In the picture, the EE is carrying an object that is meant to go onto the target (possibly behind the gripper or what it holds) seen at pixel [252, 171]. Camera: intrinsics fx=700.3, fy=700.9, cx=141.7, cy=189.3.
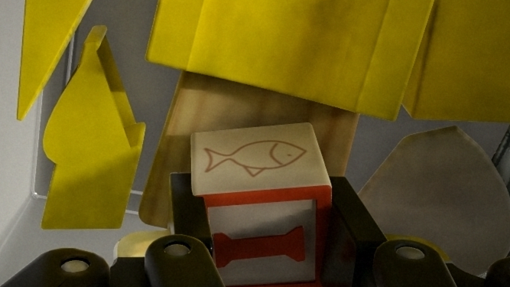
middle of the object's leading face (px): (252, 176)
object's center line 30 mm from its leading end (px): (262, 244)
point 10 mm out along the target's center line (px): (254, 187)
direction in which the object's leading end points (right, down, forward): [0.06, -0.53, 0.84]
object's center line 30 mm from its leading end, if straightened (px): (261, 234)
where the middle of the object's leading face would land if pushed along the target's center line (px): (249, 155)
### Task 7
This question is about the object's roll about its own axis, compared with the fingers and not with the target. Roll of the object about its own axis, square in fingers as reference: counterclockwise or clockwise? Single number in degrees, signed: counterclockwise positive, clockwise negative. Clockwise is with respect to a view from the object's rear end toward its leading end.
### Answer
8
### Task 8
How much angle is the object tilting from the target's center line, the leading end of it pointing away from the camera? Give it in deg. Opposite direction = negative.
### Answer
-5
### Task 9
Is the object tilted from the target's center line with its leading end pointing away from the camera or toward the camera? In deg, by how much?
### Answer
toward, 5°
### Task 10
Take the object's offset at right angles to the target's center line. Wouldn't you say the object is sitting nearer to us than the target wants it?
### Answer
Yes
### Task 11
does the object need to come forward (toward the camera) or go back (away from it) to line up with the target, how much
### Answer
back, 5.2 mm
